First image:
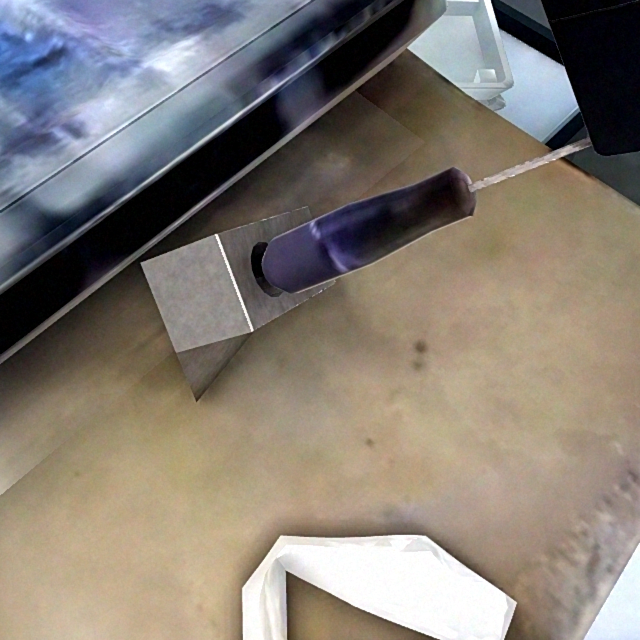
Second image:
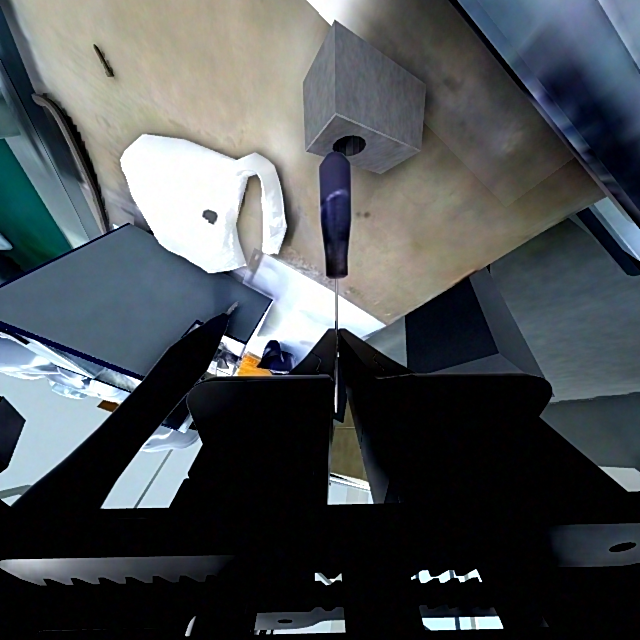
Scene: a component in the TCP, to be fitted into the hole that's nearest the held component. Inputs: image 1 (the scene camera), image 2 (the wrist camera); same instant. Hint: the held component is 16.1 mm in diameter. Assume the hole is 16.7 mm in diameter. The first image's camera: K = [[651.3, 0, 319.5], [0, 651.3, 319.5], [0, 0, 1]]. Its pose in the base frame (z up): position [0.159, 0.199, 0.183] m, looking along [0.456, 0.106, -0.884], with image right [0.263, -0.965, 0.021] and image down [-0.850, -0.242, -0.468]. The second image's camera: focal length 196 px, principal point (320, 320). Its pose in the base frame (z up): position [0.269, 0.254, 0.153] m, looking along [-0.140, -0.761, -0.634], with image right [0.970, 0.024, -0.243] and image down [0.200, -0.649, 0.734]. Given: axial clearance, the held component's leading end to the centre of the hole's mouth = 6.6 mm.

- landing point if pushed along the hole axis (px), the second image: (334, 142)
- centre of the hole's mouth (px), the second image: (349, 146)
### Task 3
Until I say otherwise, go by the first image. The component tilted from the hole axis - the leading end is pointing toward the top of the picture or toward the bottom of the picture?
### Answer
down
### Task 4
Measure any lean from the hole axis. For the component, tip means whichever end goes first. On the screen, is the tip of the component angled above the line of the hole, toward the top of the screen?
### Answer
No
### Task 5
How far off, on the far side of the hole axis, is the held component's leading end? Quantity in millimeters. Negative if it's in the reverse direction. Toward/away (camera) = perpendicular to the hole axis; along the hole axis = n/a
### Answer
-8
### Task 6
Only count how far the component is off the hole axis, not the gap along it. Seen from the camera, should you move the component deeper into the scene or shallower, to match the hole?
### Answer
Deeper
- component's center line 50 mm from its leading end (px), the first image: (439, 202)
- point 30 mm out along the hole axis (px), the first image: (359, 239)
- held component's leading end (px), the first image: (273, 270)
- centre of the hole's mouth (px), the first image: (268, 269)
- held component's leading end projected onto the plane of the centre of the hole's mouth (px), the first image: (253, 277)
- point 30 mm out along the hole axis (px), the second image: (348, 213)
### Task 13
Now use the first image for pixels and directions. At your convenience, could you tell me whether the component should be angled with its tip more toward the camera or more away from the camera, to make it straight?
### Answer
Toward
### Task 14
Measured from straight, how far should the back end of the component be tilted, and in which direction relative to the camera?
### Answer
2.3°, away from the camera
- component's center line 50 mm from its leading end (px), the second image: (336, 264)
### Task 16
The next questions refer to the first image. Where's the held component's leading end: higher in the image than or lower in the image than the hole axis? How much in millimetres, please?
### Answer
lower, 1 mm
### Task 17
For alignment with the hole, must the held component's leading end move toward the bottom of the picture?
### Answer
no
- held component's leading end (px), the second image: (334, 158)
